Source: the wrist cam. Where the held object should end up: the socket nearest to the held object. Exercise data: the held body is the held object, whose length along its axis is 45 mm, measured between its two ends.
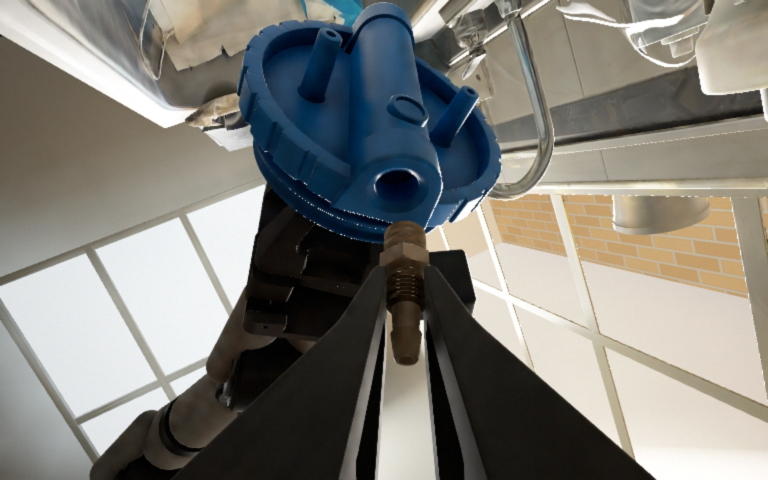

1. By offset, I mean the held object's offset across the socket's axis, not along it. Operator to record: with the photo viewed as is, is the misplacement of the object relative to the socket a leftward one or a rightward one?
Rightward
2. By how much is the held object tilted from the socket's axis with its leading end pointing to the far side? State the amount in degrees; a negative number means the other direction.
+6
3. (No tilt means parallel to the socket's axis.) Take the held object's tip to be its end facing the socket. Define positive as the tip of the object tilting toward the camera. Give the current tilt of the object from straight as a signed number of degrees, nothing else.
-6
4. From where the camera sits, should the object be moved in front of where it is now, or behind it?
in front
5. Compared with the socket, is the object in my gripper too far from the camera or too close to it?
It's too far from the camera.
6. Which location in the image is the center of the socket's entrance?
(397, 191)
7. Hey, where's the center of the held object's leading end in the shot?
(404, 234)
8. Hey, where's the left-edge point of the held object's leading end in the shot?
(384, 235)
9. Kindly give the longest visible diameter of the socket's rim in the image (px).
56
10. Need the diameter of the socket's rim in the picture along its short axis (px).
41
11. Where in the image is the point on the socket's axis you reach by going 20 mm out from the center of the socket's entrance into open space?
(401, 241)
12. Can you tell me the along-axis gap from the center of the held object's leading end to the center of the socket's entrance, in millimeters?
6
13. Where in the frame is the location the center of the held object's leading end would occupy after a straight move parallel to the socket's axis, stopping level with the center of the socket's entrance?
(403, 220)
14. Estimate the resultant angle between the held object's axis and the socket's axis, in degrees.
7
